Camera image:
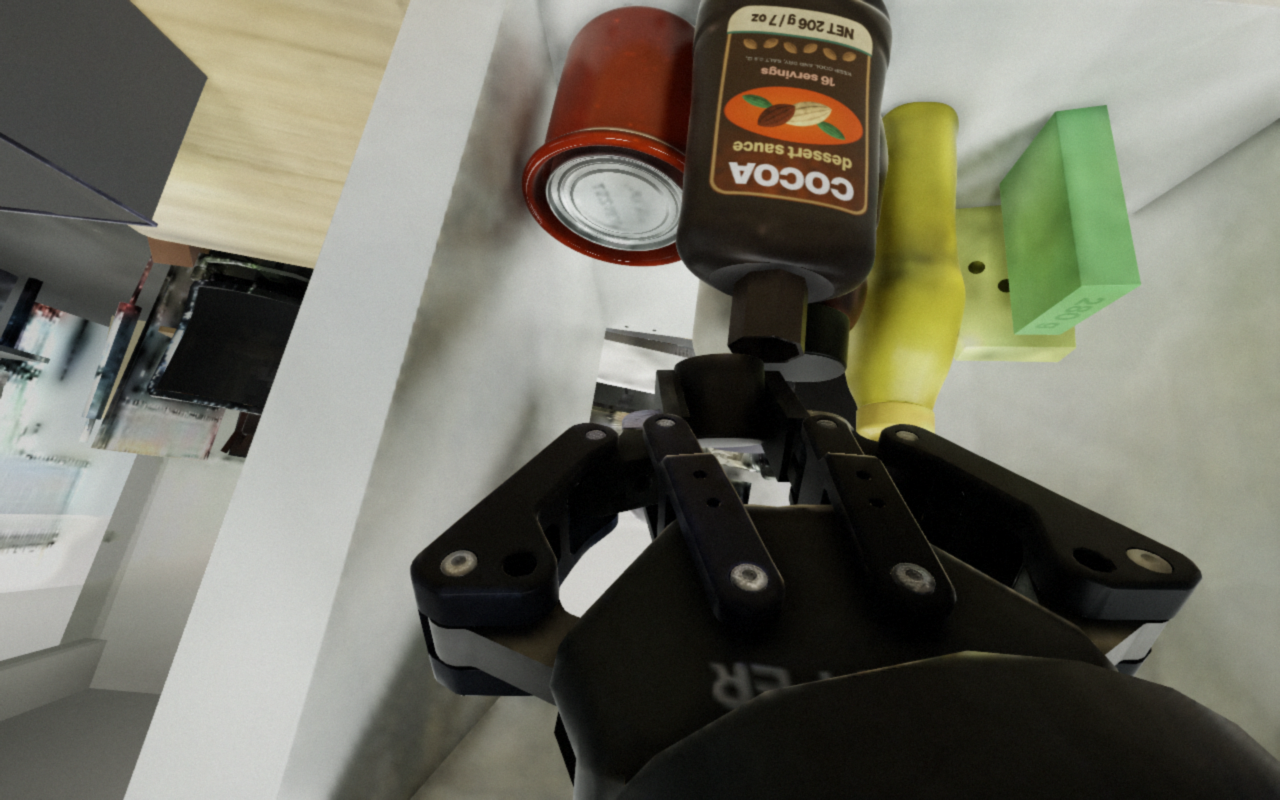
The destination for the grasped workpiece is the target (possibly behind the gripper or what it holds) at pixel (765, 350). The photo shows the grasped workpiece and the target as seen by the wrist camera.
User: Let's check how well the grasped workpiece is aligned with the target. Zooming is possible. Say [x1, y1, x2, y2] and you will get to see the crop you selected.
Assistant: [590, 280, 880, 570]
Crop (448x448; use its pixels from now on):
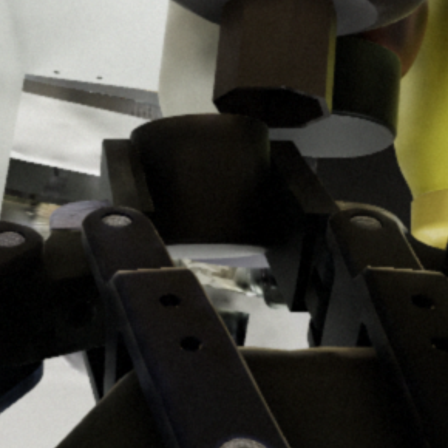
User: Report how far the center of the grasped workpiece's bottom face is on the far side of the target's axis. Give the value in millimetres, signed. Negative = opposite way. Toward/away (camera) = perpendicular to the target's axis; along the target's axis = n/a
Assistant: 2.6
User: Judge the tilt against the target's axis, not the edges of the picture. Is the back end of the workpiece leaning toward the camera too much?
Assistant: No
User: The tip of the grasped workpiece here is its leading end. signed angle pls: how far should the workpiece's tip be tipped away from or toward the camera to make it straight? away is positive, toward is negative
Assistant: +4.6°
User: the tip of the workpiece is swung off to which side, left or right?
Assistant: left
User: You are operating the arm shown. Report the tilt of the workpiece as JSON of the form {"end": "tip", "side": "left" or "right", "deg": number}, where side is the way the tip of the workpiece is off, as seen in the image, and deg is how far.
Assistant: {"end": "tip", "side": "left", "deg": 7.3}
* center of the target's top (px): [270, 108]
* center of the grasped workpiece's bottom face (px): [198, 132]
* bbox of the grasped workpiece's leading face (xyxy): [129, 112, 268, 149]
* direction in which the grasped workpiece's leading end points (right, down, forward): [0.01, -0.98, 0.20]
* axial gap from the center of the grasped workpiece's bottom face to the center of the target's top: 5.8 mm
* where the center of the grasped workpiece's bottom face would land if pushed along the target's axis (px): [200, 108]
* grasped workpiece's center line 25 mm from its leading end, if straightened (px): [185, 243]
